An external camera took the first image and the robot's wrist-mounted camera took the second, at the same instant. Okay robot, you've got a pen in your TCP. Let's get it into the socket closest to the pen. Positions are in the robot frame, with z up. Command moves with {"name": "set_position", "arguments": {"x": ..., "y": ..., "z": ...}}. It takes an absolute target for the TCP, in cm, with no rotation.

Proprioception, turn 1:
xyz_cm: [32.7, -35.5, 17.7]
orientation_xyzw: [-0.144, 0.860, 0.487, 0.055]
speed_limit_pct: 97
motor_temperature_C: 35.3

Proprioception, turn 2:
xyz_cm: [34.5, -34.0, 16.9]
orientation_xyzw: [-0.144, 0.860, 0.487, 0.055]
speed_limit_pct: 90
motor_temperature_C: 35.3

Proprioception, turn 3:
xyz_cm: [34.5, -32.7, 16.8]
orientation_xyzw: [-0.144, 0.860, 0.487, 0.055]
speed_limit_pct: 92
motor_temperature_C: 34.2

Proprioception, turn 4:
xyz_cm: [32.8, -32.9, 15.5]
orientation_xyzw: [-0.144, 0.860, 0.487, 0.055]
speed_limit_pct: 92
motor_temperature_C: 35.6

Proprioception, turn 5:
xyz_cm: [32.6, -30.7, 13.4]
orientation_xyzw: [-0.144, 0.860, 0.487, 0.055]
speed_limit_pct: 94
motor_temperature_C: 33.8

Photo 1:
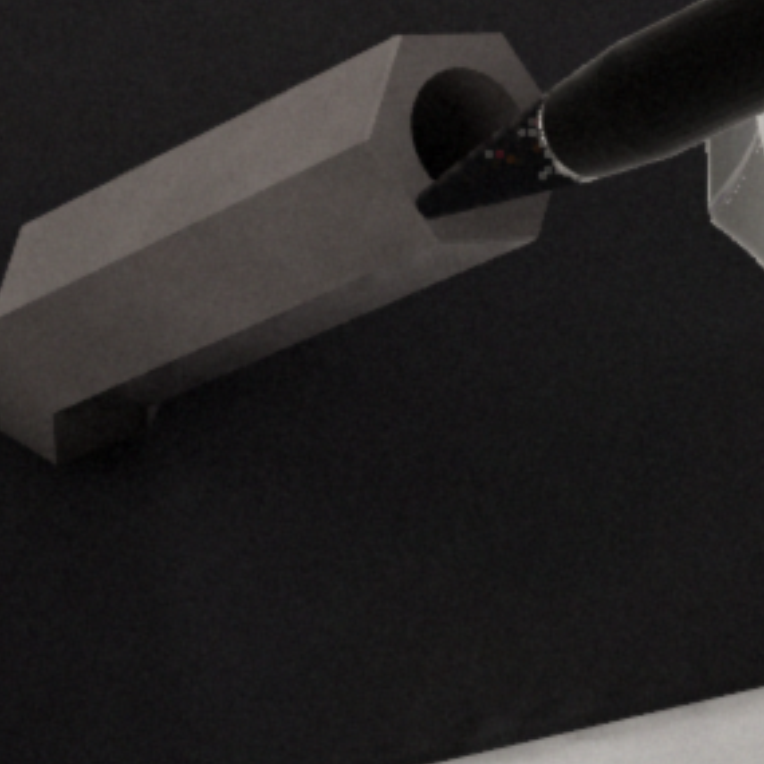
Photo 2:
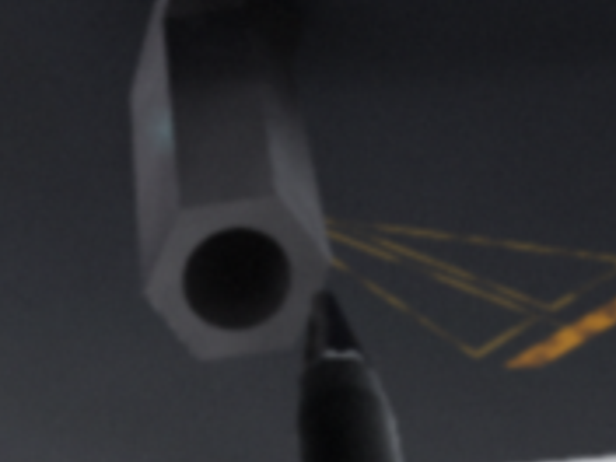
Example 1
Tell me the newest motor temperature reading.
33.8 C

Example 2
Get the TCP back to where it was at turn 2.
{"name": "set_position", "arguments": {"x": 34.5, "y": -34.0, "z": 16.9}}
